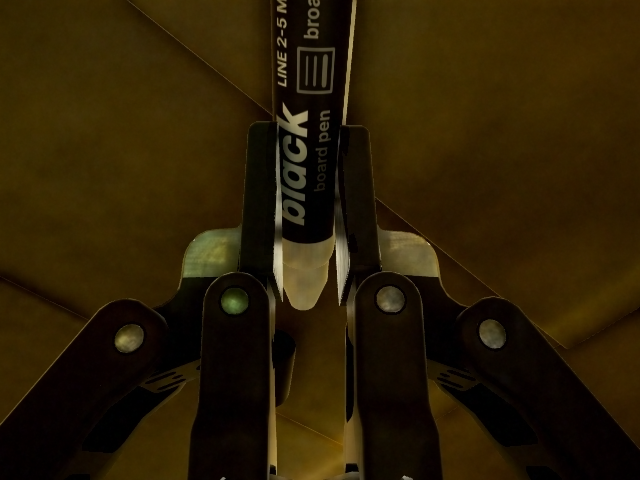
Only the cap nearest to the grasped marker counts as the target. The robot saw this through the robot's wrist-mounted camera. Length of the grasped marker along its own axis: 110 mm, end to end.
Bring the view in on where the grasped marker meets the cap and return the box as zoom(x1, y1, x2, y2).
zoom(180, 170, 430, 420)
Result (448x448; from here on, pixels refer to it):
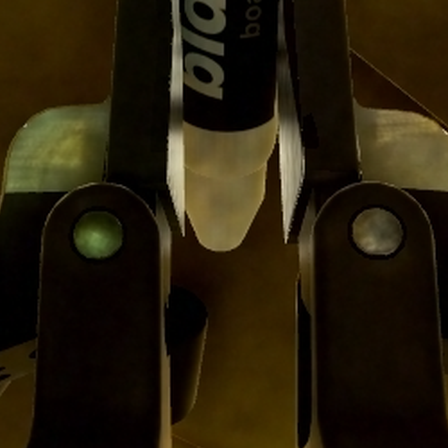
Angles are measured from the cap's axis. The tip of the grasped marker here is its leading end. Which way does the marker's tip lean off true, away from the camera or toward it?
Away
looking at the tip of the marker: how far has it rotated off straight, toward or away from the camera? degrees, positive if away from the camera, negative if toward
+3°
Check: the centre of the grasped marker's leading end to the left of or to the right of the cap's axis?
Right
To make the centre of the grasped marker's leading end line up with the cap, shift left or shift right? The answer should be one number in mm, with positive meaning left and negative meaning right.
5.6
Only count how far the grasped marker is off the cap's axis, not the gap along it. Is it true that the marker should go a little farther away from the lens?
Yes
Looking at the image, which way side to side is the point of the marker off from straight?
Right
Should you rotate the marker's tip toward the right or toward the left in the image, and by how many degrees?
Toward the left, 10°
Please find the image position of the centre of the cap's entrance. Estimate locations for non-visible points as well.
[169, 312]
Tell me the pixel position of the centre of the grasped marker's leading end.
[220, 235]
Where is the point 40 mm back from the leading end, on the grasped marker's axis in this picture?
[227, 36]
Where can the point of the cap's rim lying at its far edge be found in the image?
[176, 287]
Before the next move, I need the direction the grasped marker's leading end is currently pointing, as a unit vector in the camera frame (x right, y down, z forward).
[-0.05, 0.82, 0.57]
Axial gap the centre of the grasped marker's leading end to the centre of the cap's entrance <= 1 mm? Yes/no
No
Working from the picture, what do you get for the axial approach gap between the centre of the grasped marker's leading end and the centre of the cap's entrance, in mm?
25.0 mm
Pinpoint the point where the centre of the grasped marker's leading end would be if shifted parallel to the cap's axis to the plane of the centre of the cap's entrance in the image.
[194, 333]
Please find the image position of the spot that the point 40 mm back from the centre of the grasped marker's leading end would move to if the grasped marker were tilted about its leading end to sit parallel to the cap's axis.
[273, 36]
